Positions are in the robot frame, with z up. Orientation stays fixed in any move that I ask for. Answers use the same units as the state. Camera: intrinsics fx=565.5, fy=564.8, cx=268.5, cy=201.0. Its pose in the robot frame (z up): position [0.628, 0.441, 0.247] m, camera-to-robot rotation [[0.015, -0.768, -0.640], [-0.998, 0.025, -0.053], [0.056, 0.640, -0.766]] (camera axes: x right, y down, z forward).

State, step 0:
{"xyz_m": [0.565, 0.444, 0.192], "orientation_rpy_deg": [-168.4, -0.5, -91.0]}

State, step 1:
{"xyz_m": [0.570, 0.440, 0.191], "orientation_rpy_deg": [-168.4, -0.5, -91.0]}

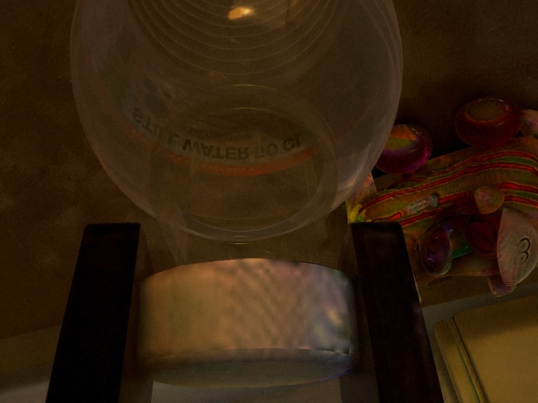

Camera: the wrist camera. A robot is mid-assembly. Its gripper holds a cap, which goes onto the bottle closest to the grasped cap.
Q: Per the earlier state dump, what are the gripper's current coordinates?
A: [0.570, 0.440, 0.191]
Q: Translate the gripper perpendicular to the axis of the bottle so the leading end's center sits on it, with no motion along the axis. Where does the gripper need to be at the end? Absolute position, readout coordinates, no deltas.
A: [0.575, 0.440, 0.191]
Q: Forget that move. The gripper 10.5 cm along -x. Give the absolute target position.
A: [0.465, 0.440, 0.191]
